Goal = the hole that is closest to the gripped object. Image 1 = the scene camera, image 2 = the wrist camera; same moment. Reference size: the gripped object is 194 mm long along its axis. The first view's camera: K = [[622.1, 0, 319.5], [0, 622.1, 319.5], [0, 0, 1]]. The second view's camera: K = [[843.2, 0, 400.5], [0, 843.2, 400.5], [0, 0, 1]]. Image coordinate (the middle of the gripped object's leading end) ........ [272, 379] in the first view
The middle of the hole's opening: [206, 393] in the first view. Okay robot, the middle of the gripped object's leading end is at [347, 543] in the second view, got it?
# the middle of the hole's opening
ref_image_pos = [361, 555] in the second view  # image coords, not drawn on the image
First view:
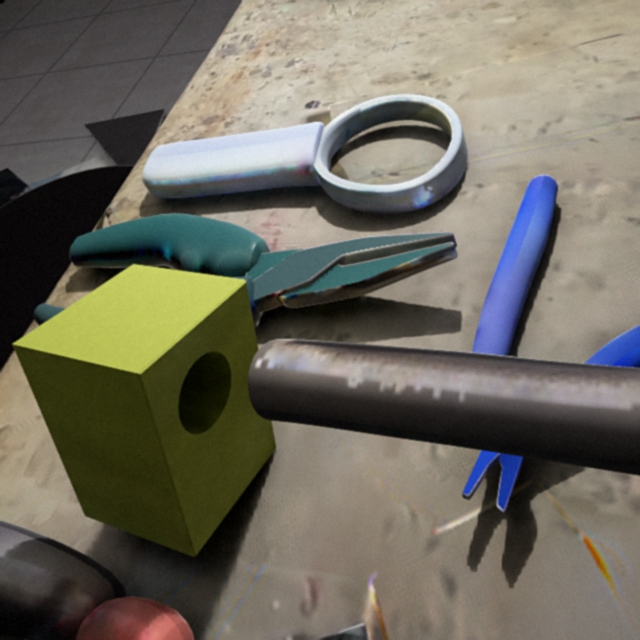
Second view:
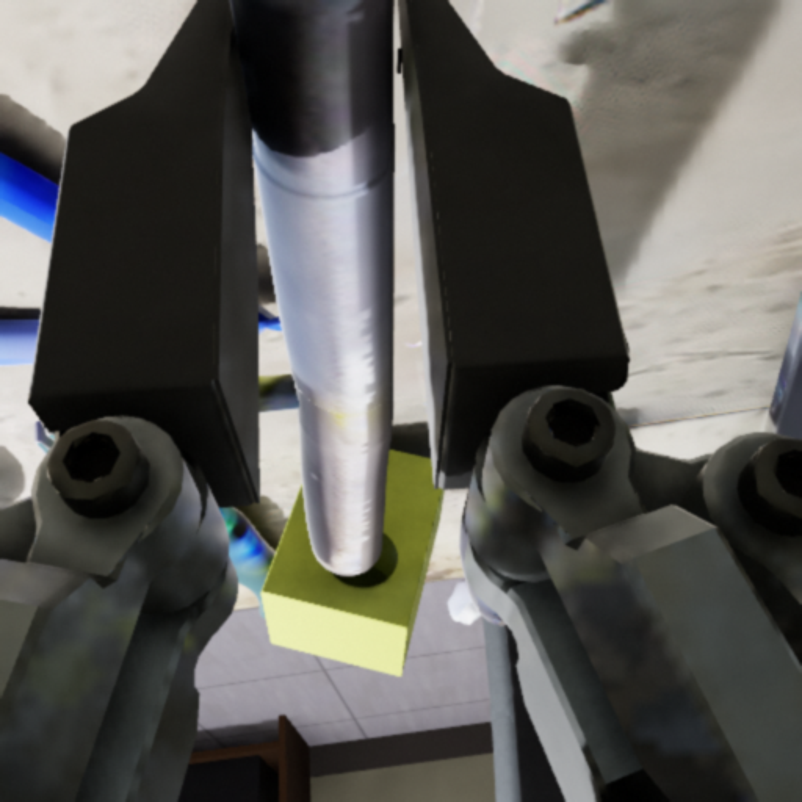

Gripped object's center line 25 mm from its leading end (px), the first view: [375, 389]
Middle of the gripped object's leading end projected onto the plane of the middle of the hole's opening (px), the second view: [347, 573]
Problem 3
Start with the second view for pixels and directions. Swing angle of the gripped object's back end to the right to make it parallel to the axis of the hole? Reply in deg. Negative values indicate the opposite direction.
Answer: 0.5
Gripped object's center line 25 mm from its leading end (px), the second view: [345, 507]
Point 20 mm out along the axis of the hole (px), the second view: [362, 519]
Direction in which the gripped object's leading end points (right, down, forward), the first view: [-0.86, -0.03, 0.51]
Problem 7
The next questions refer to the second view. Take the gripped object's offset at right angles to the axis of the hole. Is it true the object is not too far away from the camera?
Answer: Yes
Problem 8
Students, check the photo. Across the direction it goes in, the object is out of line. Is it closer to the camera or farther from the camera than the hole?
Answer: Closer
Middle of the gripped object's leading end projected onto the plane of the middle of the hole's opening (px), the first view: [206, 365]
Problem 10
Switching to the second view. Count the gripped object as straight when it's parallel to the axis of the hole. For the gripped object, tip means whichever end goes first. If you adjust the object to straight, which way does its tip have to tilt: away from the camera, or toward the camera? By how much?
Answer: Toward the camera, 8.8 degrees
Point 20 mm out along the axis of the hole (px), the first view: [281, 410]
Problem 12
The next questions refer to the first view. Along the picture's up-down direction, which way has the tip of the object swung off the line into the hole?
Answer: Downward
